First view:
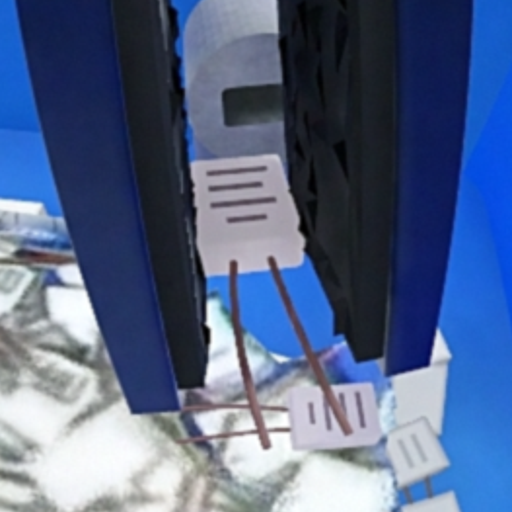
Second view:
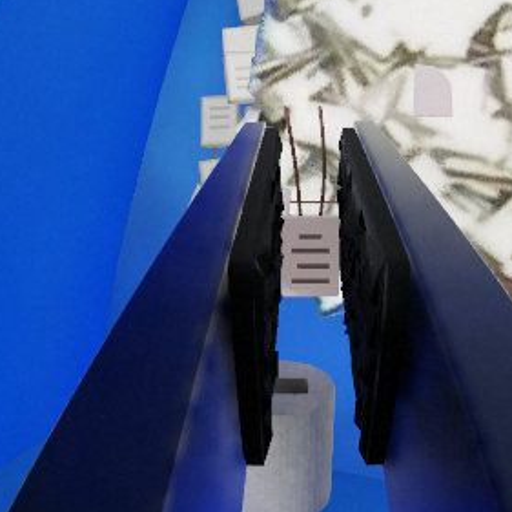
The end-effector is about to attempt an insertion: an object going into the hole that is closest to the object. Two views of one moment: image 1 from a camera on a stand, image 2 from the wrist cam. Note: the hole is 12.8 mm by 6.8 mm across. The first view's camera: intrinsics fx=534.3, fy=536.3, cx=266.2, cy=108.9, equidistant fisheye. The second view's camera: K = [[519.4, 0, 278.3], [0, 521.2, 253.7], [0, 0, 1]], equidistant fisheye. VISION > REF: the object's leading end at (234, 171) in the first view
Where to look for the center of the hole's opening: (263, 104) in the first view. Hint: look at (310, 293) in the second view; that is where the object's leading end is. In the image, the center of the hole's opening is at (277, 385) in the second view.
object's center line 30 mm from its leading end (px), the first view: (281, 394)
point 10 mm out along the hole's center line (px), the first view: (274, 137)
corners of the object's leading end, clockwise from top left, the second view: (283, 289), (338, 290), (339, 297), (281, 297)
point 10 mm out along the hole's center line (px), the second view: (276, 341)
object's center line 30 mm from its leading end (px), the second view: (309, 130)
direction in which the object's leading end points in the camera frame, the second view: [0.02, 0.97, 0.23]
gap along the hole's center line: 21.0 mm
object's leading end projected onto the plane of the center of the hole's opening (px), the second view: (309, 392)
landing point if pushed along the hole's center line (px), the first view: (219, 93)

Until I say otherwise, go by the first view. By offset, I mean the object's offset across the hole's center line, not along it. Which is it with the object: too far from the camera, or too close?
Too close to the camera, 3.8 mm.

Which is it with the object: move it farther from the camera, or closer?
Move it farther from the camera, 3.8 mm.

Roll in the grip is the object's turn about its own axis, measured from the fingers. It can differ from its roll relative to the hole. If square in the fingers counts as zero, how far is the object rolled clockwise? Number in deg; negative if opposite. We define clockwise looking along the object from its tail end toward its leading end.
2

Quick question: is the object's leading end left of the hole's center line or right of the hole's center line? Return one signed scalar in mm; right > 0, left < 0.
-6.1

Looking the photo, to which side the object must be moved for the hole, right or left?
Right

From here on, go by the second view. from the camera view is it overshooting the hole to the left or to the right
to the right

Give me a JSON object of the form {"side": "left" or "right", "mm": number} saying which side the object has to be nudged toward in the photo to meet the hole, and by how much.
{"side": "left", "mm": 6.6}
